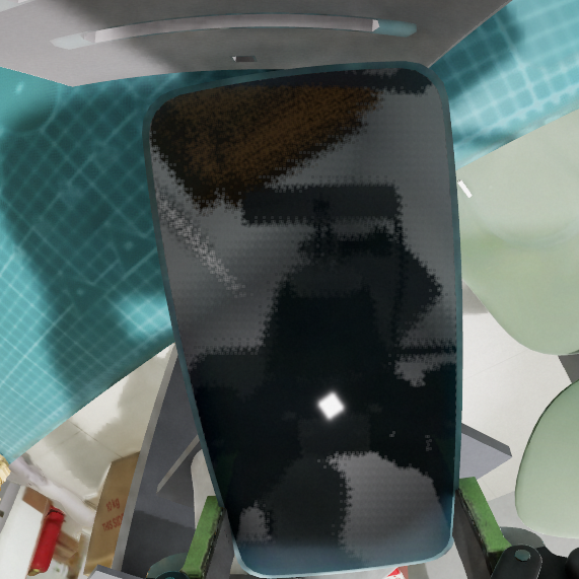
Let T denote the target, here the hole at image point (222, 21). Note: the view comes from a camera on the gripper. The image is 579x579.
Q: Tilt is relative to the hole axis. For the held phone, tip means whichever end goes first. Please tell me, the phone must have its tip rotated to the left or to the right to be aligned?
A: To the right.
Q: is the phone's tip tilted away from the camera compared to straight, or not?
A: yes
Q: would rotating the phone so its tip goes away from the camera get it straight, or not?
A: no
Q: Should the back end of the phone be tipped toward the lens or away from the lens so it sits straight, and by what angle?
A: Away from the lens, 5°
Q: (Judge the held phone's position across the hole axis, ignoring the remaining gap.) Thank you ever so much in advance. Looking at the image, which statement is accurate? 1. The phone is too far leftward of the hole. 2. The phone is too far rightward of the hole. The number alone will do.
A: 2
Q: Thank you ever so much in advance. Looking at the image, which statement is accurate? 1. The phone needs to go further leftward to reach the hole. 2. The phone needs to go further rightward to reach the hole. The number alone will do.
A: 1
